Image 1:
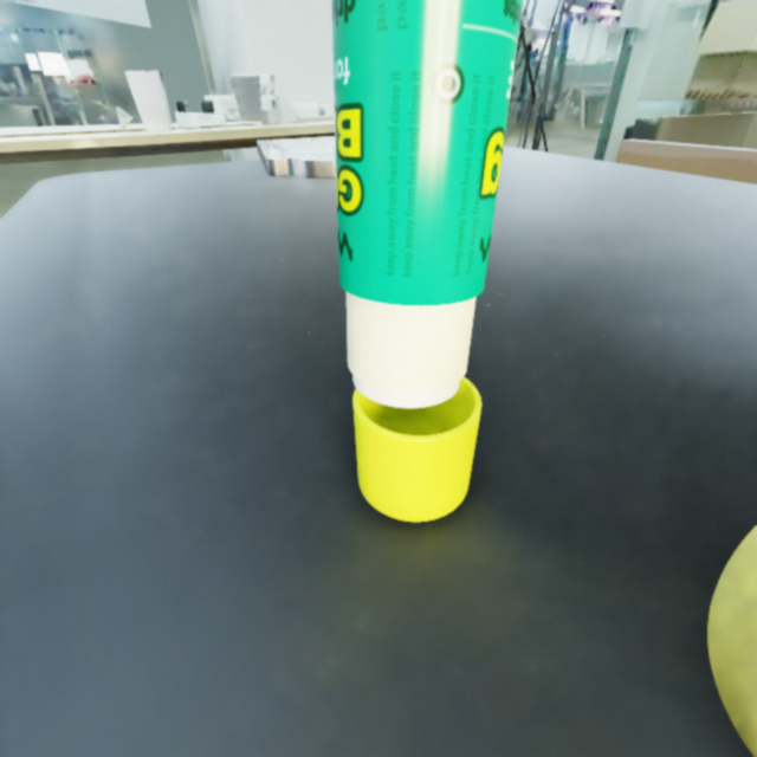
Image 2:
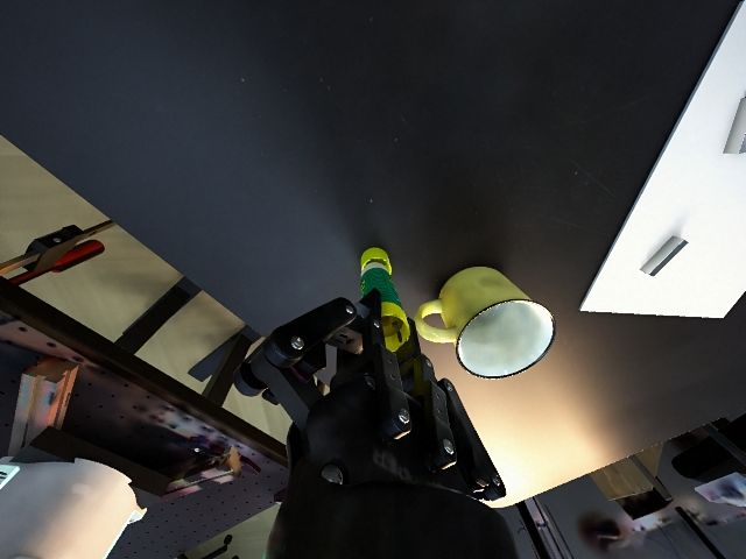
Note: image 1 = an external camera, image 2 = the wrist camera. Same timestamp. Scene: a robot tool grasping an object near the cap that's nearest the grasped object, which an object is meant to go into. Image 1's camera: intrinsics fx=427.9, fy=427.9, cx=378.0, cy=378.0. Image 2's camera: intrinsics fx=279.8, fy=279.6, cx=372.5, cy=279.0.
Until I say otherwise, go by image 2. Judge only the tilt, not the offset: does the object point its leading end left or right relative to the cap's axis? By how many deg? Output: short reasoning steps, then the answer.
Leading end at [374, 273]
50 mm back along its center line: [378, 294]
If it were straight, that would be at [378, 299]
The difference has a component of 1.3 px right
At about 1.18 px/mm, that's 1.3 / 1.18 = 1.1 mm
Its back end leans asin(1.1 / 50) = 1° that way, so its leading end points left
Answer: Left, 1 degree

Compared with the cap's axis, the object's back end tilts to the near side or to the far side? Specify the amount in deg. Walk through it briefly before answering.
If it were straight, the object would be seen about 27° from end-on
It's seen about 21° from end-on
Its back end leans 27 - 21 = 6° to the near side, so its leading end points to the far side
Answer: Near side, 6 degrees
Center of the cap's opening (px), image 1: [416, 396]
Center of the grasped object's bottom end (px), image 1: [405, 381]
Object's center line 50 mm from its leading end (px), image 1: [418, 135]
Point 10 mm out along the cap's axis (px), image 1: [418, 361]
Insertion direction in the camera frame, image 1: [0.01, 0.82, 0.57]
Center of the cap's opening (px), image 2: [376, 271]
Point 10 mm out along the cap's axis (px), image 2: [377, 275]
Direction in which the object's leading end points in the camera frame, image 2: [-0.07, -0.37, 0.93]
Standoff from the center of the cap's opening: 4.5 mm
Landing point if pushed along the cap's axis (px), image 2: [373, 271]
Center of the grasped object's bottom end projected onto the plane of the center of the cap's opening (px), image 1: [405, 396]

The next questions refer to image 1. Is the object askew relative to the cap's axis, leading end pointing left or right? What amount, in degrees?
Left, 1 degree

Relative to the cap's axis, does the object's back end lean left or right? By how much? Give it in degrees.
Right, 1 degree
